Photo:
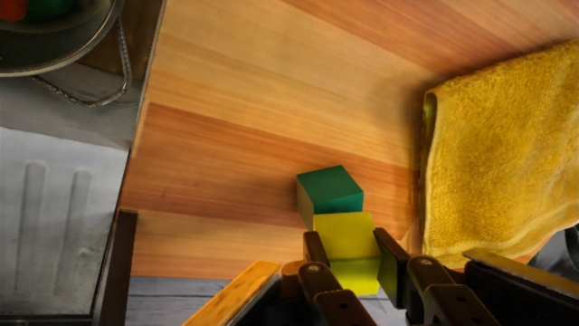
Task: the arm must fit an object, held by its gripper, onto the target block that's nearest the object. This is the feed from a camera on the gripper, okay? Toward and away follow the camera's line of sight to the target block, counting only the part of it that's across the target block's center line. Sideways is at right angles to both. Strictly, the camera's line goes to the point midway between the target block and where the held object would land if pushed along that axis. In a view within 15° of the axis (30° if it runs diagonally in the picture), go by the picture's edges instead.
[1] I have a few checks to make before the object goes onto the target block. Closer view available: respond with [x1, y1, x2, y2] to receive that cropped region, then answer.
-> [280, 160, 430, 310]
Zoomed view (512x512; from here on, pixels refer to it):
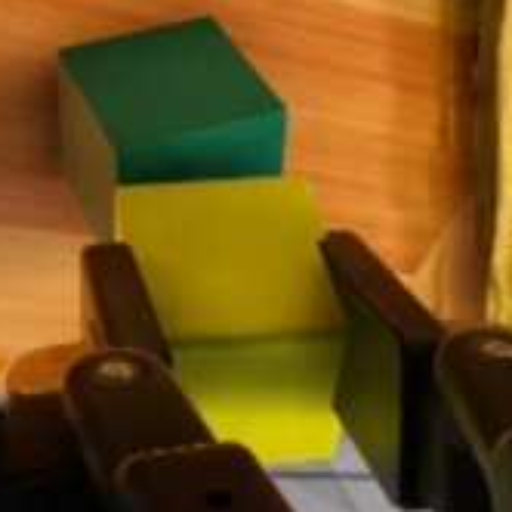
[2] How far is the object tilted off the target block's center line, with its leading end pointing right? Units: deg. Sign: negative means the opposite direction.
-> 14
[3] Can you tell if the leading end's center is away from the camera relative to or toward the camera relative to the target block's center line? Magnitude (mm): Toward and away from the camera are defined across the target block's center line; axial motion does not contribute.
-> Away, 2 mm
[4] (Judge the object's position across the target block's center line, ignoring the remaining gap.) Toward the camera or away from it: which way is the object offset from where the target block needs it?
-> Away
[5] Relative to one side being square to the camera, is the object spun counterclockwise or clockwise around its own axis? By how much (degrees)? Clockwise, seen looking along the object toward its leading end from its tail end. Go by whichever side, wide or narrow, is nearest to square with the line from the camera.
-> Clockwise, 12°
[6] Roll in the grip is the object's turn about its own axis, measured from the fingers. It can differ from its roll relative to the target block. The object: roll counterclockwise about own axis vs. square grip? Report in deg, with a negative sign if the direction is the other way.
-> 2
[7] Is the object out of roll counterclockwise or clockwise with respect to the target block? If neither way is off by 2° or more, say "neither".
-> neither
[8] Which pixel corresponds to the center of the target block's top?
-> [202, 200]
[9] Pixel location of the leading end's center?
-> [205, 245]
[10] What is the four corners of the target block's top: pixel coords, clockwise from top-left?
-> [117, 151], [291, 108], [277, 243], [117, 287]
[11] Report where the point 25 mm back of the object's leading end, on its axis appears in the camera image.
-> [236, 379]
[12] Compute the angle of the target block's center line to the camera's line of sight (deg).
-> 49°
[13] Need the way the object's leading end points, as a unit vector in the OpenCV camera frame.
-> [-0.05, -0.58, 0.81]
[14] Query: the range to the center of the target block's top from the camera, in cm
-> 18.7 cm
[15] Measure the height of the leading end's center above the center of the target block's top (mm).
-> 6 mm
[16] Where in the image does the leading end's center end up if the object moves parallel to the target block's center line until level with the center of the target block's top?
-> [189, 220]
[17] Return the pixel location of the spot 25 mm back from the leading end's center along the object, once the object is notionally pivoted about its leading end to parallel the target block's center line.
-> [280, 367]
